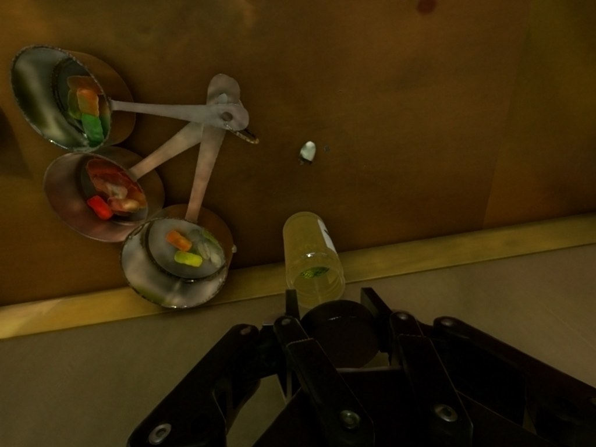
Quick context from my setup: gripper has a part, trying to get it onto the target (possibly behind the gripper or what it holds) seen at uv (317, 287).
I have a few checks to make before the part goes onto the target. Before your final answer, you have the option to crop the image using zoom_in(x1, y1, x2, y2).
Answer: zoom_in(240, 230, 400, 390)
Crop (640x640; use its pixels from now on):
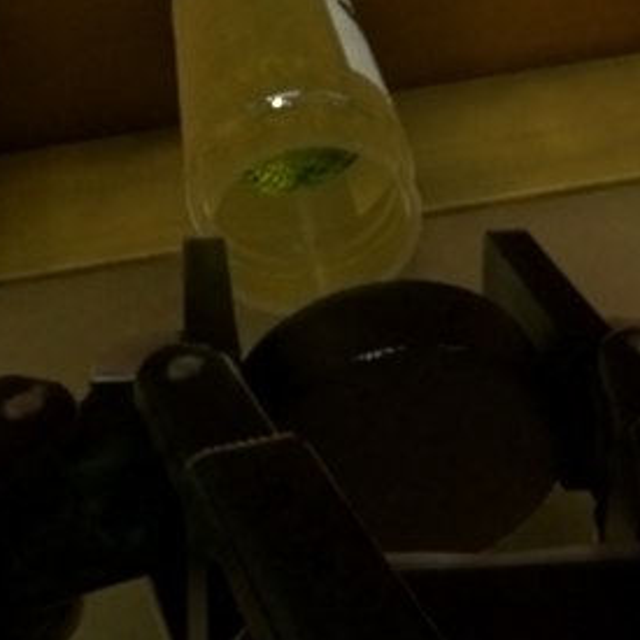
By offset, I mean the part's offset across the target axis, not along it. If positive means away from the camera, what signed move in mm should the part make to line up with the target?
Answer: -2.7 mm
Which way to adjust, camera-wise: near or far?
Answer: Near.
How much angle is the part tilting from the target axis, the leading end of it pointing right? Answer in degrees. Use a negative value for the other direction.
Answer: 0
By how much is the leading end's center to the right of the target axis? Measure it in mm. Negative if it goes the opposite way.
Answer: 4.3
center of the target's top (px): (311, 230)
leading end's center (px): (383, 398)
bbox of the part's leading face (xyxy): [228, 277, 537, 504]
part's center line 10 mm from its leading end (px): (400, 460)
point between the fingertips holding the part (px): (353, 290)
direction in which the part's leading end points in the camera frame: [-0.09, -0.43, 0.90]
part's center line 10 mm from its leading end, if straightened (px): (400, 460)
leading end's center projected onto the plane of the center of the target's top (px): (338, 236)
